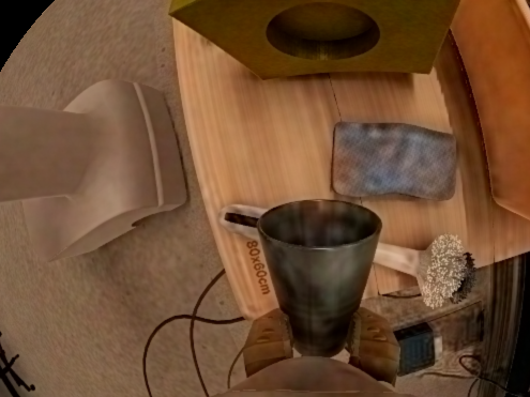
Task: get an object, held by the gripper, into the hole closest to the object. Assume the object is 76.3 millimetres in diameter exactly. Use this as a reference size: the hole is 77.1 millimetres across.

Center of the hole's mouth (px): (323, 35)
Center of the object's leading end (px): (319, 217)
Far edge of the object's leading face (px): (319, 198)
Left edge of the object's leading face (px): (256, 218)
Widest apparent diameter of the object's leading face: 126 px
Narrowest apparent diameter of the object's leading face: 49 px
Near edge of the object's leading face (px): (319, 248)
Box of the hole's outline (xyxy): [266, 2, 380, 60]
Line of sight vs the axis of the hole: 56.1 degrees
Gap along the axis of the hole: 126.1 mm
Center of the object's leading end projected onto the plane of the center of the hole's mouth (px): (321, 29)
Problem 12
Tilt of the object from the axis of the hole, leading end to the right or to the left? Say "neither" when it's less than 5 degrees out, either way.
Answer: neither
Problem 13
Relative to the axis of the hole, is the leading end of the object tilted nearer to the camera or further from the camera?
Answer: Nearer
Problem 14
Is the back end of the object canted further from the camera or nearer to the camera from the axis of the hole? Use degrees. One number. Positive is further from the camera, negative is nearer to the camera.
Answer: 14.4
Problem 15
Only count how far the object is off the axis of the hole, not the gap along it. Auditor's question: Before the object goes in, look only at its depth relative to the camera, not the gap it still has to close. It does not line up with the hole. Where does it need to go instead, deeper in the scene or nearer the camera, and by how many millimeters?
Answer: Deeper in the scene, 8.7 mm
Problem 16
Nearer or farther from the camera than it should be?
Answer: nearer
